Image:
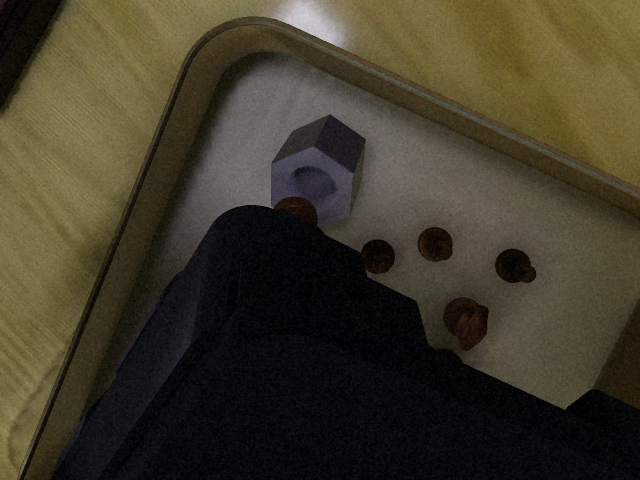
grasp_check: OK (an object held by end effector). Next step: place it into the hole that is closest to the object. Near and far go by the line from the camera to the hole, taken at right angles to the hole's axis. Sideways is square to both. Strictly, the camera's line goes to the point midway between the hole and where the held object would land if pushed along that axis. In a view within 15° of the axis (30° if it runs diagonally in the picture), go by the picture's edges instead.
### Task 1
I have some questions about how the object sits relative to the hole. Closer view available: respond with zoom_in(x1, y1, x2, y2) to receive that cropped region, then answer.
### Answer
zoom_in(210, 140, 340, 270)
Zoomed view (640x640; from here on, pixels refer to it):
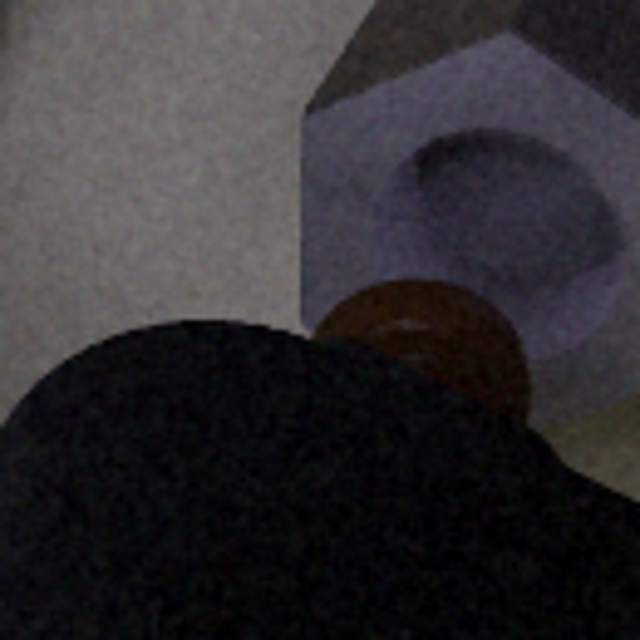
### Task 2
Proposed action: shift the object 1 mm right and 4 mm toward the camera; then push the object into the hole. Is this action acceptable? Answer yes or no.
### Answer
No. Swing the object's rear end 15° left, pivoting on its leading end. Then make that move, and push it straight in.
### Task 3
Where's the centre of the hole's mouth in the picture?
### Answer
[497, 248]
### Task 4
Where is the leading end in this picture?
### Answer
[415, 370]
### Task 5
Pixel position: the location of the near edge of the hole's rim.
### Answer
[548, 142]
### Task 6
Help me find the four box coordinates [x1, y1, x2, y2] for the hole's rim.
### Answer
[371, 129, 624, 362]
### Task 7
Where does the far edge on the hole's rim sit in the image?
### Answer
[448, 349]
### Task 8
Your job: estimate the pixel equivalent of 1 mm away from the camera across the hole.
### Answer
14.7
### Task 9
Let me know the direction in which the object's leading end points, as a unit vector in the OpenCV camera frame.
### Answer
[-0.05, -0.58, 0.81]
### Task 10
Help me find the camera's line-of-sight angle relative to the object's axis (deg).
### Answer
33°
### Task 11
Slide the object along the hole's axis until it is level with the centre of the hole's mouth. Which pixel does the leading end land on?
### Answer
[456, 285]
